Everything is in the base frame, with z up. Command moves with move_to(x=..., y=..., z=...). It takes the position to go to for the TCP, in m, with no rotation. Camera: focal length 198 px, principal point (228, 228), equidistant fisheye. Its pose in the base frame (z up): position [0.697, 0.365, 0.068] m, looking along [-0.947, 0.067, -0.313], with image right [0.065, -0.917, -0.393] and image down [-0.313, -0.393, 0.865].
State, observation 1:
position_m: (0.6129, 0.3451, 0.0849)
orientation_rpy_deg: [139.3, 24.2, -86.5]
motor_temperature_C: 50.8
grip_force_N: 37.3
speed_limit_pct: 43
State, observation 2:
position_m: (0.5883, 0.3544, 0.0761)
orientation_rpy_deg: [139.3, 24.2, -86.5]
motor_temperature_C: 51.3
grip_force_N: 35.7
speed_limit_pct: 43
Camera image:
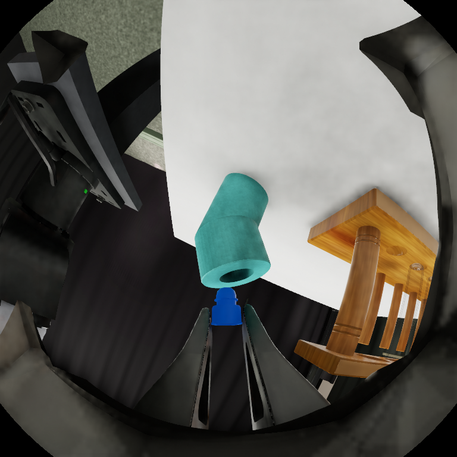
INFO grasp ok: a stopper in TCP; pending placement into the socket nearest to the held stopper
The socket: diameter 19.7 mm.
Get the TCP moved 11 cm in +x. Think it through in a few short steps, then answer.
Now at (0.5883, 0.3544, 0.0761)
Move by (0.1100, 0.0000, 0.0000)
x: 0.5883 + 0.1100 = 0.6983
y: 0.3544 + 0.0000 = 0.3544
z: 0.0761 + 0.0000 = 0.0761
Answer: move_to(x=0.6983, y=0.3544, z=0.0761)
